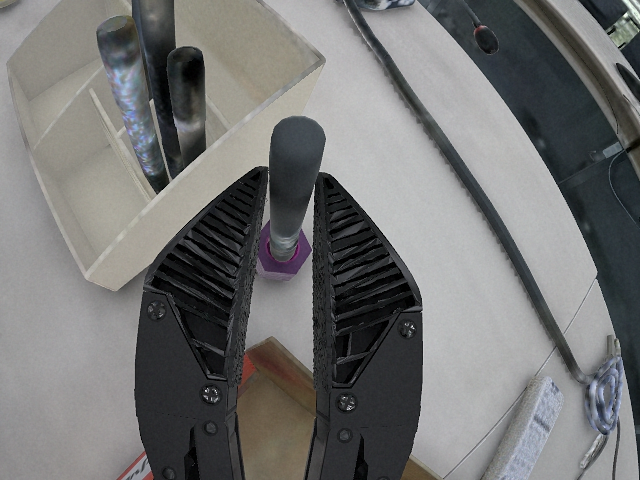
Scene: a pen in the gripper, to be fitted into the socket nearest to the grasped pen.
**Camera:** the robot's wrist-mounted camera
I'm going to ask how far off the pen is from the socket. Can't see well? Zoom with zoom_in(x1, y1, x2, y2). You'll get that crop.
zoom_in(250, 200, 350, 300)
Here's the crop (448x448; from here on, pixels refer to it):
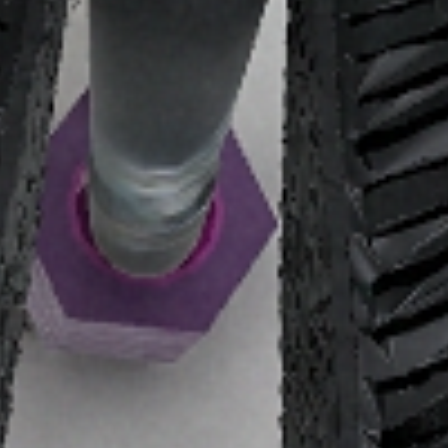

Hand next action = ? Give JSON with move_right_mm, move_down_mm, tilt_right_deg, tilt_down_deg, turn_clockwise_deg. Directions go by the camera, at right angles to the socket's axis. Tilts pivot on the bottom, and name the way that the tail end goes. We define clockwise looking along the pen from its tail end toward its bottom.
{"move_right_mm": 0.3, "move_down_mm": -4.1, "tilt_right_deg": 8, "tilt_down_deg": -4, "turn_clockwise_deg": 0}
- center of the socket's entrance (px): (146, 207)
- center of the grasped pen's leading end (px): (144, 231)
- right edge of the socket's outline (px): (216, 213)
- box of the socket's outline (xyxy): [75, 139, 215, 277]
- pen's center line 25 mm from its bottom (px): (149, 193)
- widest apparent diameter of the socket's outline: 143 px
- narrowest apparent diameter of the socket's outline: 133 px
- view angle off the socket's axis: 19 degrees
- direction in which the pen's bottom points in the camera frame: [-0.14, 0.23, 0.96]
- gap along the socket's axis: 1 mm
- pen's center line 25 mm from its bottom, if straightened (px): (177, 183)
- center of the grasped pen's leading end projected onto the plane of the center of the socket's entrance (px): (143, 233)
